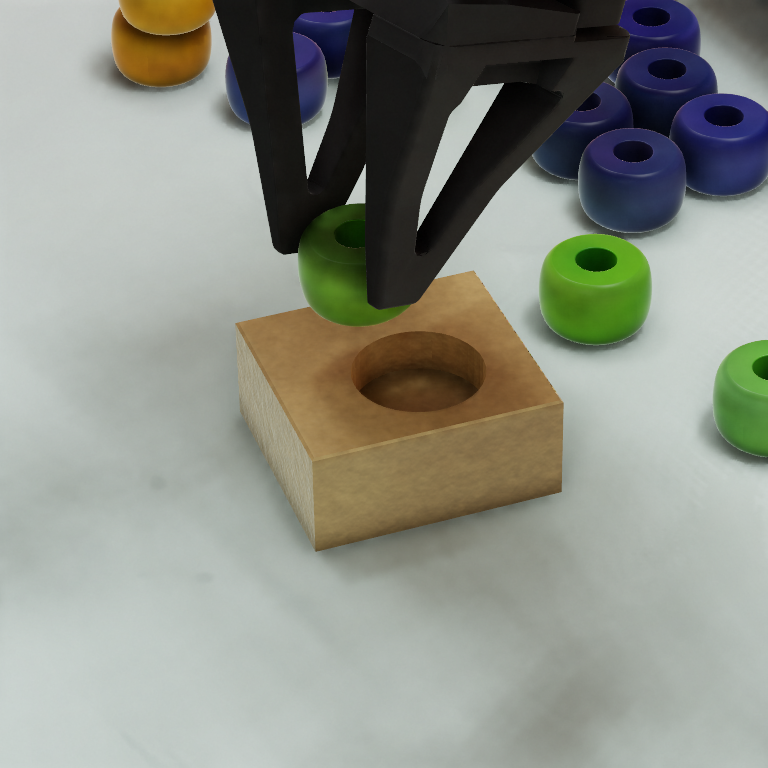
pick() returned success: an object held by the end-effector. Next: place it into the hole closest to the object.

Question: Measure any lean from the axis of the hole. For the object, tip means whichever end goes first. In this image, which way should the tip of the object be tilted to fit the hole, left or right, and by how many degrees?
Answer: Left, 2 degrees
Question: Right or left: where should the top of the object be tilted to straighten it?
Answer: right
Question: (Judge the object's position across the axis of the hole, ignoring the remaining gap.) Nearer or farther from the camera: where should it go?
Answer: nearer
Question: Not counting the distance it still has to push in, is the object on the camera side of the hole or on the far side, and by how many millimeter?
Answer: On the far side, 7.1 mm.
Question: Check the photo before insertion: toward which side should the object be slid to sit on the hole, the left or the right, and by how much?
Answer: The right, 12.9 mm
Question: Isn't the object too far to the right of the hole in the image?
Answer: No
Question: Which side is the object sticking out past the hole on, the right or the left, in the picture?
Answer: left
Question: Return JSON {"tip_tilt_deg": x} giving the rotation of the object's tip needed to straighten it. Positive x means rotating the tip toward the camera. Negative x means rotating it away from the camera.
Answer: {"tip_tilt_deg": 4}
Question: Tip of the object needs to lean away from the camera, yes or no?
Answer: No
